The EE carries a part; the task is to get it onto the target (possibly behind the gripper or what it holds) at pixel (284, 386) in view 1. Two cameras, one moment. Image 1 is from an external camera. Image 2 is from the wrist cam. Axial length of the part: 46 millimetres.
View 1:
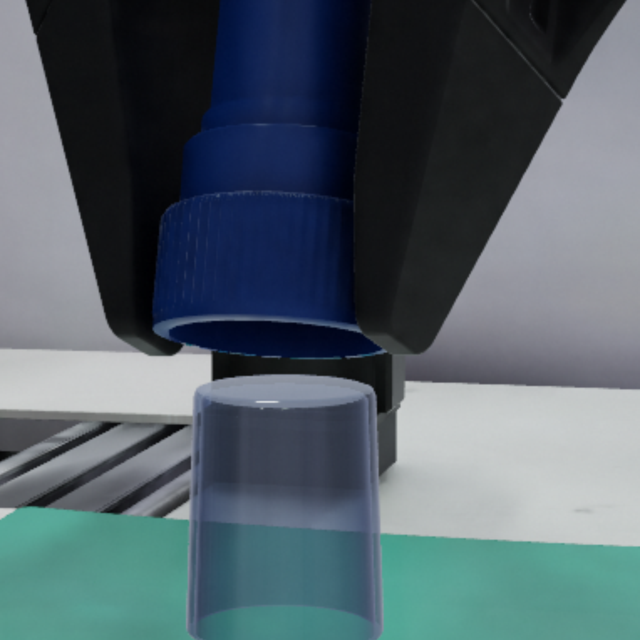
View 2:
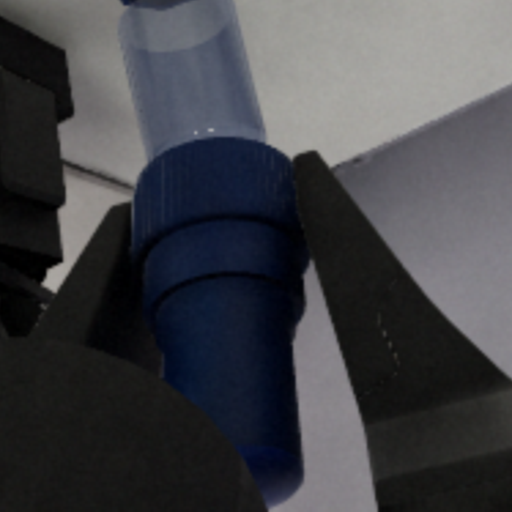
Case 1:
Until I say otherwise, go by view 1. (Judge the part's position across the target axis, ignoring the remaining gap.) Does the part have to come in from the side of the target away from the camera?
No
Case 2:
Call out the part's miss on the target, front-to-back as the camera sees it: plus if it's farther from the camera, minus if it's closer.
-1.4 mm
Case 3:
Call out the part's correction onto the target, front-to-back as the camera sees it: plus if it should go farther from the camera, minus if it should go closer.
+1.4 mm
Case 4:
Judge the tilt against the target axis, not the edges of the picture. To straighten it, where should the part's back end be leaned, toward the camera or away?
It should be leaned toward the camera.
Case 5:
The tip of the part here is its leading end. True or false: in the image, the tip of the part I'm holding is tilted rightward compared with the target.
False
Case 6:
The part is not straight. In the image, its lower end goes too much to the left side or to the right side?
left
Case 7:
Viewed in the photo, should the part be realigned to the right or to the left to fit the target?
Right
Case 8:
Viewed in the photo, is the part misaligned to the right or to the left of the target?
Left
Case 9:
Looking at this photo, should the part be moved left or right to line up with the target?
It should be moved right.
